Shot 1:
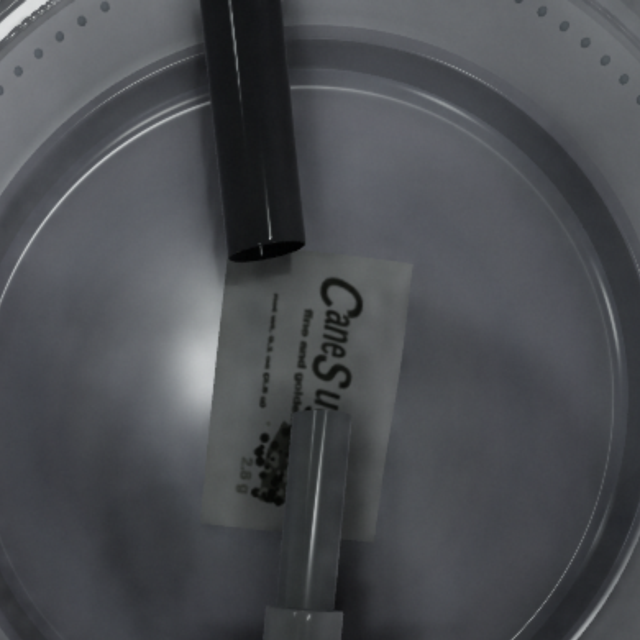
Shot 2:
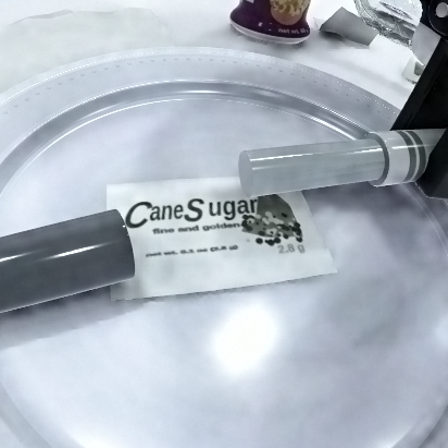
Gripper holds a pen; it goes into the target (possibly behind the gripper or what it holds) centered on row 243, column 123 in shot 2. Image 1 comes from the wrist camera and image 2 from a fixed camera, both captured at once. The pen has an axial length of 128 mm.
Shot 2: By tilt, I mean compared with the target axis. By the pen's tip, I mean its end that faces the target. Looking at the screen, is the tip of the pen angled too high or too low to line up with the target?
Too high

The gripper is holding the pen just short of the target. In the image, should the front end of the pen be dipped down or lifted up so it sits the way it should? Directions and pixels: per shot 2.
down

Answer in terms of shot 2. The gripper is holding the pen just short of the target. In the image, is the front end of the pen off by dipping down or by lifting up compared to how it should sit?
up

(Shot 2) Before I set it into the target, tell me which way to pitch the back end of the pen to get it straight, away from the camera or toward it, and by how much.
Away from the camera by 14°

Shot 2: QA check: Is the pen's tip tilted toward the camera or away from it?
The tip is tilted 14° away from the camera.

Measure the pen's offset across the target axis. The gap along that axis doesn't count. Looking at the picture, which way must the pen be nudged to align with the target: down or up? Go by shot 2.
Down
